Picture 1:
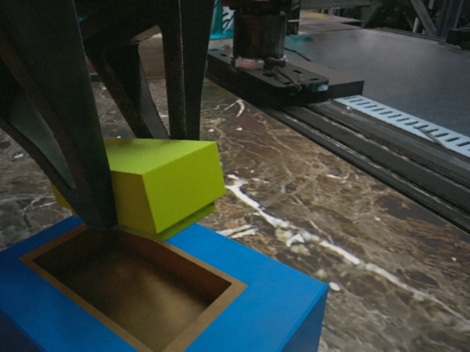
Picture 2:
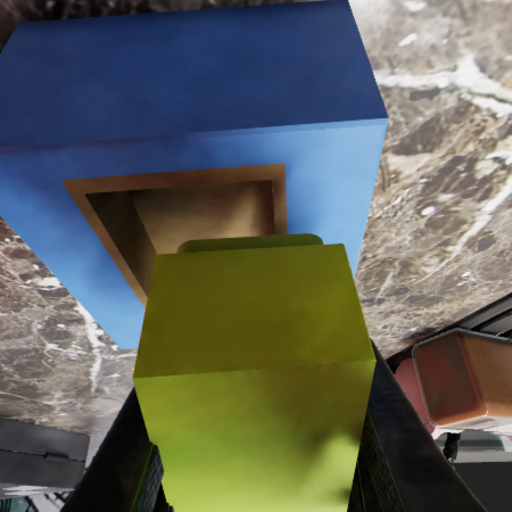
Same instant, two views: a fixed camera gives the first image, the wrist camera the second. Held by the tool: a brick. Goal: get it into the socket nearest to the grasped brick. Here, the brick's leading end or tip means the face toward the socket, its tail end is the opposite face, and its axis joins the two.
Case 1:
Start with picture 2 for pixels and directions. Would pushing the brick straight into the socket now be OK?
No. Swing the brick's tail end 14.6° away from the camera, pivoting on its leading end. Roll it 3.2° counterclockwise, as seen from its tail end. Shift the brick 11.4 mm left and 6.3 mm away from the camera. Then guide it straight in.
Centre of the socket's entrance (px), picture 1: x=128, y=271
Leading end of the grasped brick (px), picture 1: x=139, y=212
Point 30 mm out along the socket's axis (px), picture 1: x=118, y=202
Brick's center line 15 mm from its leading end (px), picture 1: x=129, y=174
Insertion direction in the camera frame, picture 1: [-0.02, 0.88, 0.48]
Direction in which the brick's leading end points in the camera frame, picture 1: [0.17, 0.93, 0.32]
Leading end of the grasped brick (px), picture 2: x=253, y=333
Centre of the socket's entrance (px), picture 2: x=203, y=263
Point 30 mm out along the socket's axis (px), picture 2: x=196, y=415
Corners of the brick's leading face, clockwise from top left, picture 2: x=174, y=239, x=324, y=230, x=311, y=401, x=201, y=410
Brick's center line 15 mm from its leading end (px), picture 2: x=257, y=416
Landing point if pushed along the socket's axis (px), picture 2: x=251, y=250
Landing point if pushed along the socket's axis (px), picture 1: x=144, y=249
